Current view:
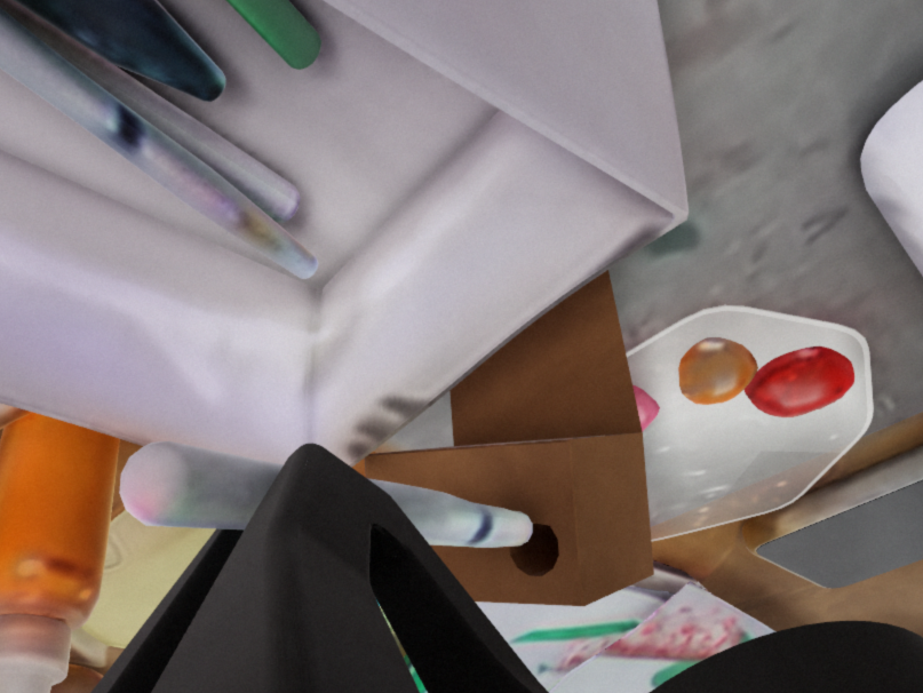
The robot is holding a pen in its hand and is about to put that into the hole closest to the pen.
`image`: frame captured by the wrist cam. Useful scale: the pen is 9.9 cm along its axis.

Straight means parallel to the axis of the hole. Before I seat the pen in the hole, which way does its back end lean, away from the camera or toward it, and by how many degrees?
Toward the camera, by 11.6 degrees.
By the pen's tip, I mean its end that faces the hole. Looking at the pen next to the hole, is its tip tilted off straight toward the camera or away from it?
Its tip is tilted off away from the camera.
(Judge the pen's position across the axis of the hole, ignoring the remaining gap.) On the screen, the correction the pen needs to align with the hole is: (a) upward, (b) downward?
(b) downward
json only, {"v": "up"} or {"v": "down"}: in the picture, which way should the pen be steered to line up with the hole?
{"v": "down"}
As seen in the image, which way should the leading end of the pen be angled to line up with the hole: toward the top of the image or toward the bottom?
top
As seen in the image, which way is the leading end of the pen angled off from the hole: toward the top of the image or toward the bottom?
bottom
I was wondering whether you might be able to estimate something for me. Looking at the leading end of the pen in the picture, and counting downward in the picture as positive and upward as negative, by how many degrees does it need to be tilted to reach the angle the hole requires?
-7.2°
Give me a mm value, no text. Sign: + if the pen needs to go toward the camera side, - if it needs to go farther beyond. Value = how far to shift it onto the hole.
1
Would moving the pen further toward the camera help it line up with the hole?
Yes
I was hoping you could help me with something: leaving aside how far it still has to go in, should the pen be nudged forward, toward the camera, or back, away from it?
forward
